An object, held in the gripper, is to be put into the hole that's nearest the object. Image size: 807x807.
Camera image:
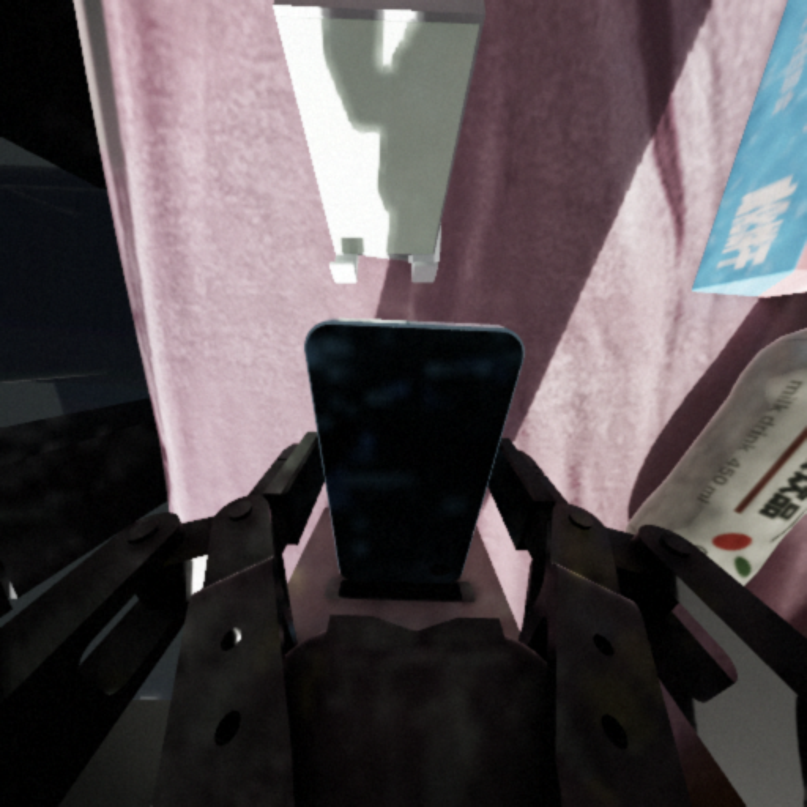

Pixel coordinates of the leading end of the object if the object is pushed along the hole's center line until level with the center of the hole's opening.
[400, 586]

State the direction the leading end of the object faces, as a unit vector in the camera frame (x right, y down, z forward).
[-0.04, 0.89, 0.46]

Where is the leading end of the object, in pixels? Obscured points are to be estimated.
[400, 575]

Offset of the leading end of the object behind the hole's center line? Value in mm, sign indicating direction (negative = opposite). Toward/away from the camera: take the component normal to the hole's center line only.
2.2

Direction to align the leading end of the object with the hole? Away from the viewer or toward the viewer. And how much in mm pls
toward, 2.2 mm

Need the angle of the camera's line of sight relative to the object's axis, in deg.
26 deg

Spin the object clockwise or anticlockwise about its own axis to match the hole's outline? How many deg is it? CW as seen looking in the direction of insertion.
0 deg

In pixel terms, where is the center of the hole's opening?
[400, 589]

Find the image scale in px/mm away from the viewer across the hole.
1.7

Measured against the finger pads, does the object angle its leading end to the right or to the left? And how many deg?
0 deg

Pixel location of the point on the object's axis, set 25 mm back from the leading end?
[402, 551]

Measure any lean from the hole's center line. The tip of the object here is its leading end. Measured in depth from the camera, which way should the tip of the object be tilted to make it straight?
Toward the camera

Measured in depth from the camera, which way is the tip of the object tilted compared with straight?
Away from the camera
